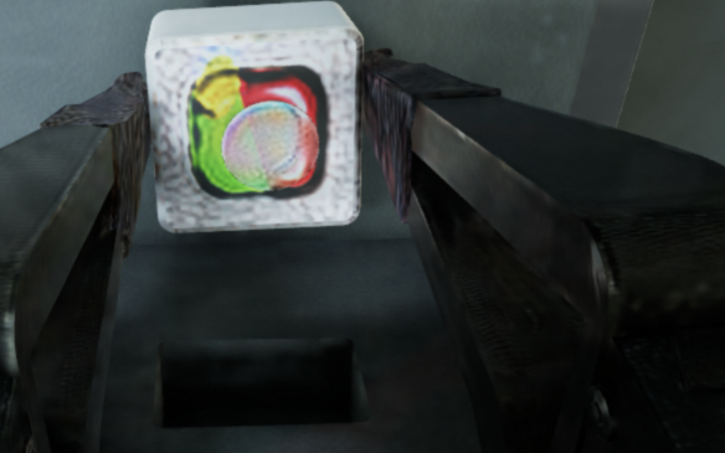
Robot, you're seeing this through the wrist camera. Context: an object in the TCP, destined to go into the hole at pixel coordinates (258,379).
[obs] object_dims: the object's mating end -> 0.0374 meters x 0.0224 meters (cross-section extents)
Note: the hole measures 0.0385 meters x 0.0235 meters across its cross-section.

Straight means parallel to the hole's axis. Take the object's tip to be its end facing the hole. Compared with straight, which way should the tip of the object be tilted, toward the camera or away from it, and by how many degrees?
Away from the camera, 3°
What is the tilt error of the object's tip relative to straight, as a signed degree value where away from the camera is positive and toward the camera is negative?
-3°
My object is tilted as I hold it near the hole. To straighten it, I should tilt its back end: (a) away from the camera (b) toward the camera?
b
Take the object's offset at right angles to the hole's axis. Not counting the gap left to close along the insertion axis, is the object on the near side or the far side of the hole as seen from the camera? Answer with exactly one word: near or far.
far
